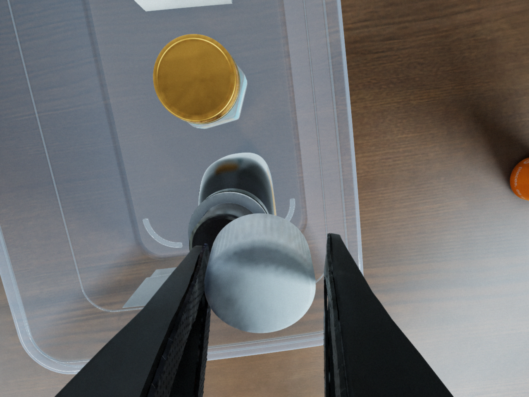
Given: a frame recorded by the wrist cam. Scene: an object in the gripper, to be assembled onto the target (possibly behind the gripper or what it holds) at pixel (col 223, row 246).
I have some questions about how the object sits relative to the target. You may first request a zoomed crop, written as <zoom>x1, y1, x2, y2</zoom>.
<zoom>160, 120, 390, 350</zoom>
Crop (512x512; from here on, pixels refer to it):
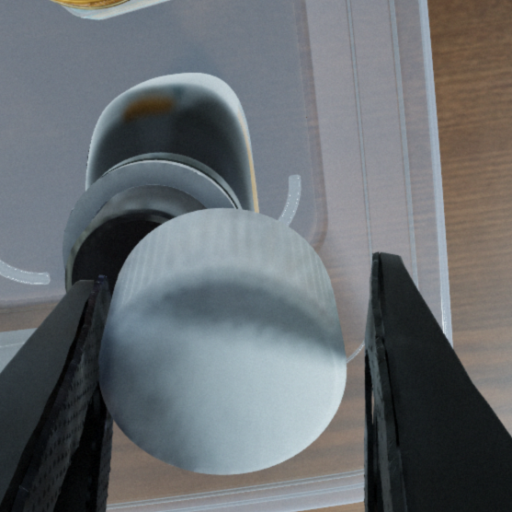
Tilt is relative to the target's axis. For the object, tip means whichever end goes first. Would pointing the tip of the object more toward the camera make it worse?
Yes
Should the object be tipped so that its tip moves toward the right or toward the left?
Its tip should move toward the right.
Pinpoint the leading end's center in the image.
(223, 307)
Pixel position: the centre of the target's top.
(142, 282)
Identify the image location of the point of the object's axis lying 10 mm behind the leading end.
(222, 350)
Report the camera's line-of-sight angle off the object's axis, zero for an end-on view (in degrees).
32
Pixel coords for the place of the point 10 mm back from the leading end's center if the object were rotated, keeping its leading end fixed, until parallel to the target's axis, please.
(221, 334)
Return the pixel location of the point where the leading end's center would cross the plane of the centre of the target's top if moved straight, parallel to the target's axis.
(224, 297)
